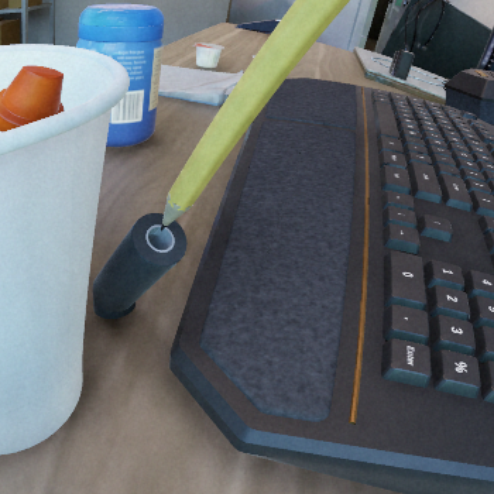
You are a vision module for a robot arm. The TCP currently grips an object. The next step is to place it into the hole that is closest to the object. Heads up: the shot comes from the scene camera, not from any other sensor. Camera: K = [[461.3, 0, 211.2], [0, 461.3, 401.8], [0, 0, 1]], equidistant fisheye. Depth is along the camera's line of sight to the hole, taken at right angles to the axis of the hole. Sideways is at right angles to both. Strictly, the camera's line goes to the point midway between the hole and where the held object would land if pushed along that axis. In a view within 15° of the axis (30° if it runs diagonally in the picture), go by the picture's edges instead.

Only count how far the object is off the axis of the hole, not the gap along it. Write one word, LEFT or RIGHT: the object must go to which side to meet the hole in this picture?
RIGHT
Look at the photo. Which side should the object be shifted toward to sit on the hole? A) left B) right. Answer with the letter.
B
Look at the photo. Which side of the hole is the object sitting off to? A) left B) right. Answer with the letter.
A
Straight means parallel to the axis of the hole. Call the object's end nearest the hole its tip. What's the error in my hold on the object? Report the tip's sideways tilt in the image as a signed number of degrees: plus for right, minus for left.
6°
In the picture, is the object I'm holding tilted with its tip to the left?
No
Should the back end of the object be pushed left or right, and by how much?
Right, 6°
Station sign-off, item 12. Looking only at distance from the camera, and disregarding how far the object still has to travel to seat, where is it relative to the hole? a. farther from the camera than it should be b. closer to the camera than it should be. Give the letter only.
b
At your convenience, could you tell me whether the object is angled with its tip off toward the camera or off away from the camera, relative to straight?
Toward
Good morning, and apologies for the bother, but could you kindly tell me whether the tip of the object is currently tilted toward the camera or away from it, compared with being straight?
Toward
